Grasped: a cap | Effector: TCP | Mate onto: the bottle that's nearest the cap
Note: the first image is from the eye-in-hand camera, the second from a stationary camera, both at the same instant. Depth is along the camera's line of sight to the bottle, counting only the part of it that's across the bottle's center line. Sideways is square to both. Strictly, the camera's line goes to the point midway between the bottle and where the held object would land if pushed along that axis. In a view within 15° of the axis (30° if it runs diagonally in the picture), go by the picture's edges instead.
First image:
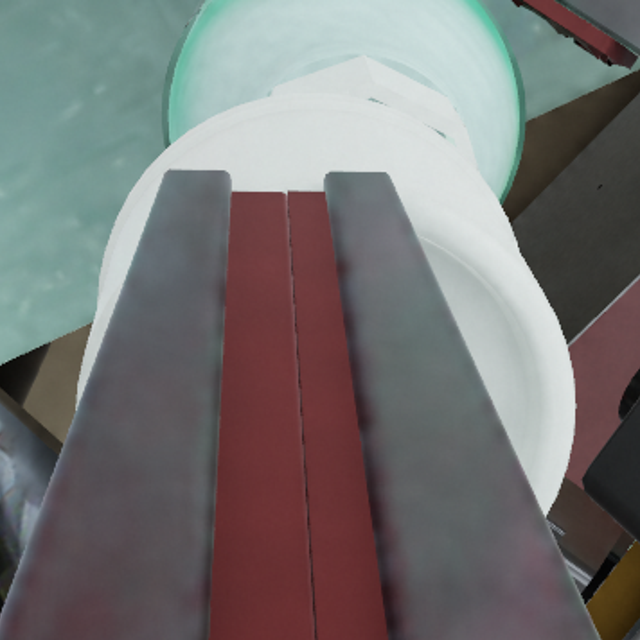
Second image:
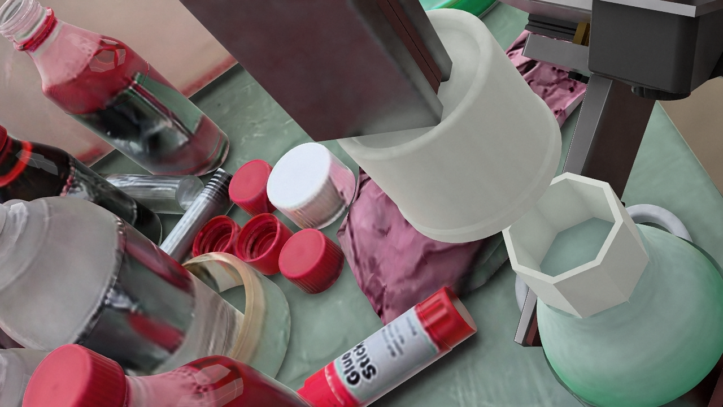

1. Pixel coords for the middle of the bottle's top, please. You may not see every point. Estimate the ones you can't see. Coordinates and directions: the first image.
(363, 215)
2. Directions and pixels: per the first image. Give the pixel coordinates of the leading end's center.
(311, 299)
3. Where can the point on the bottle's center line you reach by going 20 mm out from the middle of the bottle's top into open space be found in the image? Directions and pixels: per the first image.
(375, 276)
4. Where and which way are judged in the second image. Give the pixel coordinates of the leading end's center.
(480, 168)
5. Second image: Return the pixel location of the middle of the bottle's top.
(559, 226)
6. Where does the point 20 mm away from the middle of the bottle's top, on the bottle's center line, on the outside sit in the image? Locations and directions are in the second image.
(520, 175)
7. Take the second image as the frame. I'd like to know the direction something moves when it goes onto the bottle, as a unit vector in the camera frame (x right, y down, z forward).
[0.53, 0.49, 0.69]
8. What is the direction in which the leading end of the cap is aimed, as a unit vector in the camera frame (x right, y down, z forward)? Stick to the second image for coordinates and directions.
[0.54, 0.51, 0.67]
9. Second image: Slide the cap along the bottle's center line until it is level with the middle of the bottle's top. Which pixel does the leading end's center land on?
(549, 251)
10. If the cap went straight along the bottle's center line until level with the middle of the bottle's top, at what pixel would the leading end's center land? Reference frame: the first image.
(305, 197)
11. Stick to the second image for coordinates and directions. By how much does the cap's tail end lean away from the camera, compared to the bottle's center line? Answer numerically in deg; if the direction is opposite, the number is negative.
1
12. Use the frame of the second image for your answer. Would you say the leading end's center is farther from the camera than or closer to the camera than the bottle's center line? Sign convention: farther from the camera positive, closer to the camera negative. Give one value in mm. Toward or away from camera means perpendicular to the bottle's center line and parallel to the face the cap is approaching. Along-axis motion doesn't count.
-3.4
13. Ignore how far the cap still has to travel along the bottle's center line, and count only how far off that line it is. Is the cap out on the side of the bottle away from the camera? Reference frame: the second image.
No
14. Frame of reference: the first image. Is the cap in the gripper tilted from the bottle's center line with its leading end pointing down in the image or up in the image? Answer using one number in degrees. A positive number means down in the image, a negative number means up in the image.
1
